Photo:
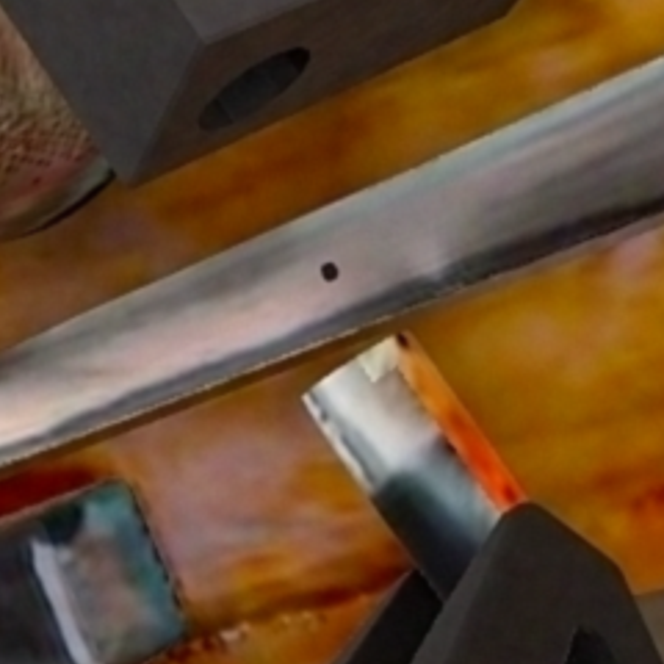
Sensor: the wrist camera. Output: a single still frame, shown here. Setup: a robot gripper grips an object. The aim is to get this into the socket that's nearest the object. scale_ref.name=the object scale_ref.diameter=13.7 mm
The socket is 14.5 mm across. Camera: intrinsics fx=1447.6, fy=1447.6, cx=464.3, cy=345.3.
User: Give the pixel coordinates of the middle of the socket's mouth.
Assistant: (254, 89)

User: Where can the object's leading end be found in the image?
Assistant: (353, 363)

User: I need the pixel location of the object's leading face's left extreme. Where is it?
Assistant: (300, 399)

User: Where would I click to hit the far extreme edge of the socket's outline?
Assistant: (264, 106)

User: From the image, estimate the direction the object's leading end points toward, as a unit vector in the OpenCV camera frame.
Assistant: [-0.57, -0.82, 0.08]

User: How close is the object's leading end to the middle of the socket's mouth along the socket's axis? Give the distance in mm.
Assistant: 30.1 mm

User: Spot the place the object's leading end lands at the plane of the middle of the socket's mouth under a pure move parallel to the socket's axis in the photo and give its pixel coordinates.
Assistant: (191, 129)

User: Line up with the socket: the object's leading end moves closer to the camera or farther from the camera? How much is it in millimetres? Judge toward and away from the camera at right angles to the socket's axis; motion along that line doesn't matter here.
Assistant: 0.8 mm farther

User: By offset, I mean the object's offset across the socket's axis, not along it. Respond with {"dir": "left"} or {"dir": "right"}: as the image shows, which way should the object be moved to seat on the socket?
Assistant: {"dir": "right"}

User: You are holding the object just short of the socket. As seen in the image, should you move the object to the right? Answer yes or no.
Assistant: Yes
